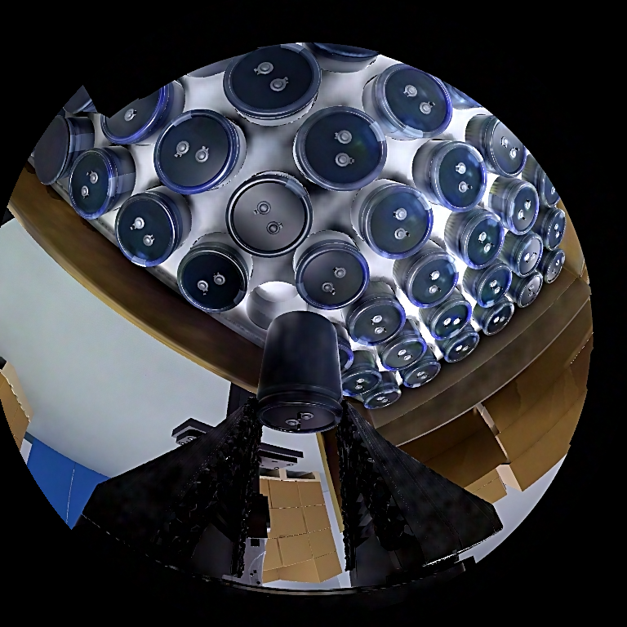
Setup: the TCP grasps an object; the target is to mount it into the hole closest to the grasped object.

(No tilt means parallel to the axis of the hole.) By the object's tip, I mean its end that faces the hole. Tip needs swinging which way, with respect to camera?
Away from the camera.
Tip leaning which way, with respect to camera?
Toward the camera.
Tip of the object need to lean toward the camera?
No
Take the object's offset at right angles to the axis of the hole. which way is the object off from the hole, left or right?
right
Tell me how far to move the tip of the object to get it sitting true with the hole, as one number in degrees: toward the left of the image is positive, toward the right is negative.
5°
